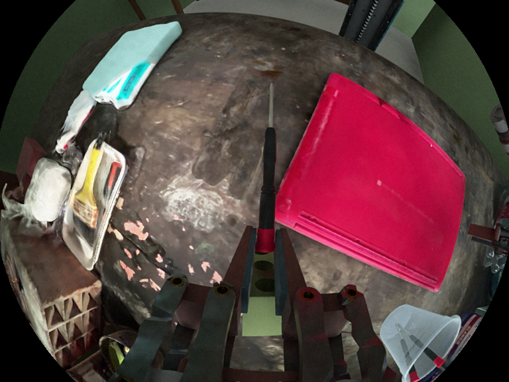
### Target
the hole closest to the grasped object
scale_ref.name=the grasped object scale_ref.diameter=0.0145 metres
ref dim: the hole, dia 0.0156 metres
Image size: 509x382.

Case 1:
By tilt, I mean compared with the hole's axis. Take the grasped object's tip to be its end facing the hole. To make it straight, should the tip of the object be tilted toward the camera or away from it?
The tip should be tilted 7° away from the camera.
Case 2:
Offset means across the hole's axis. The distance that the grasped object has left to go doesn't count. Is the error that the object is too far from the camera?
No
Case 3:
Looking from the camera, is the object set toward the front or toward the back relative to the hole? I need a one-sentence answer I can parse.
It is set toward the front.
